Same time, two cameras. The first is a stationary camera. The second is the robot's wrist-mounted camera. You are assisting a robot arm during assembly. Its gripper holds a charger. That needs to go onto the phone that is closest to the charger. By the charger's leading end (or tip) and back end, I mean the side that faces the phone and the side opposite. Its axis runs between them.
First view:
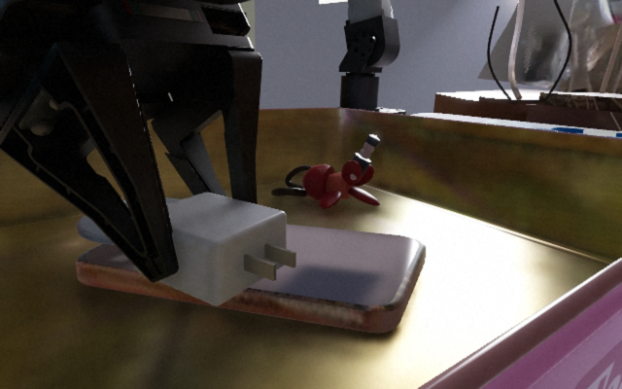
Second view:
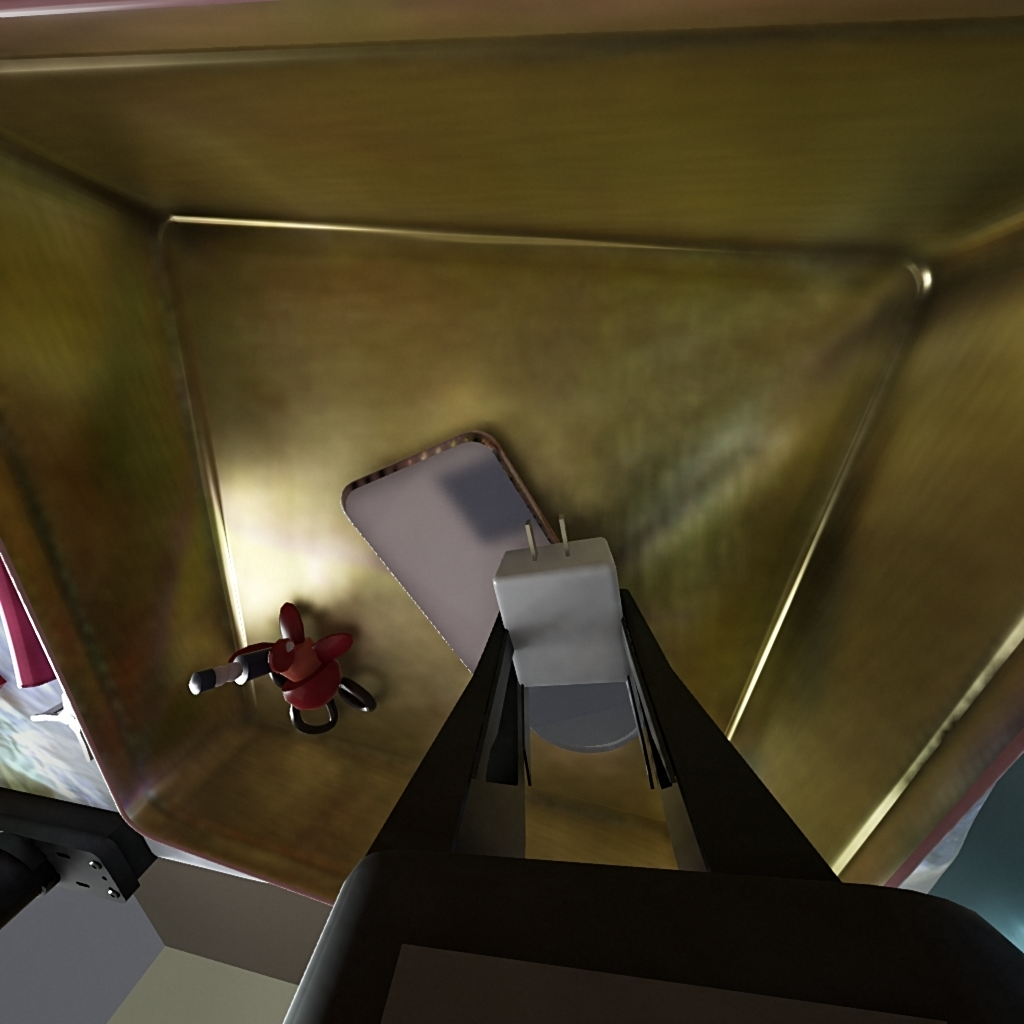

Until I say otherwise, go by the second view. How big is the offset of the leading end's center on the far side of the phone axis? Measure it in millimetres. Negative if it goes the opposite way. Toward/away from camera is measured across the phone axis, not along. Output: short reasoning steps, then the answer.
The second view: leading end at [562, 594], phone at [492, 599]
The first view: leading end at [212, 268], phone at [262, 248]
Let g be the gap along the axis, d the offset away from the second view's camera, and s the offset to the right in the second view
s ≈ 29.6 mm
In the second view it looks -13.1 mm out along the axis: 0.57 g + 0.81 d - 0.14 s = -13.1
In the first view it looks -8.2 mm out along the axis: 0.91 g + 0.37 d - 0.19 s = -8.2
Solving: g = 2.3 mm, d = -12.7 mm
=> -12.7
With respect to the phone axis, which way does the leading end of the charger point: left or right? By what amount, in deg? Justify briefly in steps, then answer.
Leading end at [562, 594]
20 mm back along its center line: [562, 623]
If it were straight, that would be at [562, 623]
The difference has a component of 0.7 px right
At about 2.8 px/mm, that's 0.7 / 2.8 = 0.2 mm
Its back end leans asin(0.2 / 20) = 1° that way, so its leading end points left
=> 1° left
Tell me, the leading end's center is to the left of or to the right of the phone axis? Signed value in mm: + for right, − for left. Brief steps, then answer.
Leading end at [562, 594], phone at [492, 599]
Gap along the axis ≈ 2.1 mm
Pushed straight on, it lands at [562, 591]
Its miss has a component of 67.4 px right
Scale that way ≈ 2.28 px/mm
Offset = 67.4 / 2.28 = 29.6 mm
=> 29.6
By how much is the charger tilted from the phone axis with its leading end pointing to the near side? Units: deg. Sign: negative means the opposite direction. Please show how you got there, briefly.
Leading end at [562, 594]
20 mm back along its center line: [562, 623]
If it were straight, that would be at [562, 623]
The difference has a component of 0.1 px to the far side
At about 2.34 px/mm, that's 0.1 / 2.34 = 0.0 mm
Its back end leans asin(0.0 / 20) = 0° that way
=> 0
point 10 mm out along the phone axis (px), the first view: [262, 228]
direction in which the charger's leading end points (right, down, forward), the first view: [-0.02, 0.95, 0.30]
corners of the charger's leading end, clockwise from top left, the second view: [503, 549], [605, 535], [620, 637], [526, 644]
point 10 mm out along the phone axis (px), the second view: [486, 612]
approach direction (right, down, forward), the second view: [0.16, -0.29, 0.94]
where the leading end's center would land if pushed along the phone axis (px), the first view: [212, 273]
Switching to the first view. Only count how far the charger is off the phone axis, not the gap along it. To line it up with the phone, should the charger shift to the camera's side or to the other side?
the other side
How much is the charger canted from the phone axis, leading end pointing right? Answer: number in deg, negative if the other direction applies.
1
